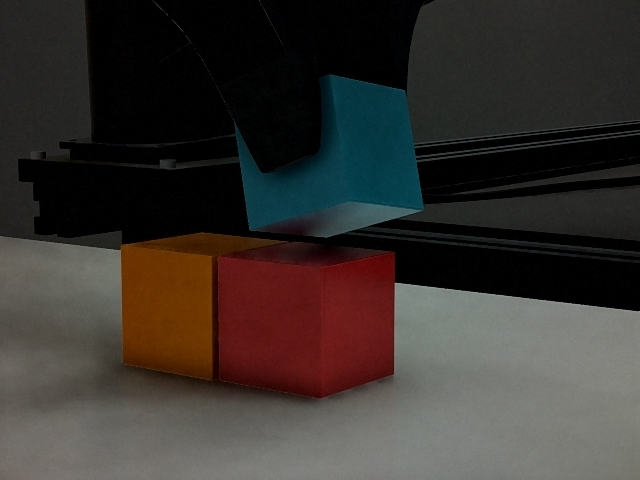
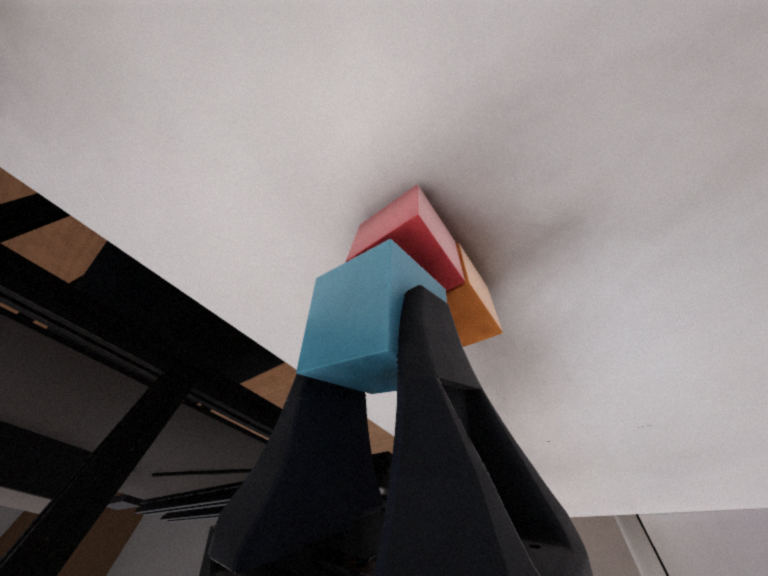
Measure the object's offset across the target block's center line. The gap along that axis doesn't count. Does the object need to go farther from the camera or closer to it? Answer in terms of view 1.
Closer to the camera, by 2 mm.
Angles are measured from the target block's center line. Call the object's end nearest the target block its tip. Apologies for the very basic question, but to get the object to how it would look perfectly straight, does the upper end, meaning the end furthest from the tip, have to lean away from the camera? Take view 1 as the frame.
No
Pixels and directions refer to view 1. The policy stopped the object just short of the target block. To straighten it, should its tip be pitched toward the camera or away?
Its tip should be pitched away from the camera.
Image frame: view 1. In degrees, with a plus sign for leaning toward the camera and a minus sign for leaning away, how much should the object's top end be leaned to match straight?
+18°
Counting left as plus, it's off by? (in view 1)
-9 mm
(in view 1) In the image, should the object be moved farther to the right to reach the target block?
No
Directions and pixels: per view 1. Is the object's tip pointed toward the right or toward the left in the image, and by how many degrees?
Toward the right, 8°
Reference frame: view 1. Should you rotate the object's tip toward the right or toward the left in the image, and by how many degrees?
Toward the left, 8°
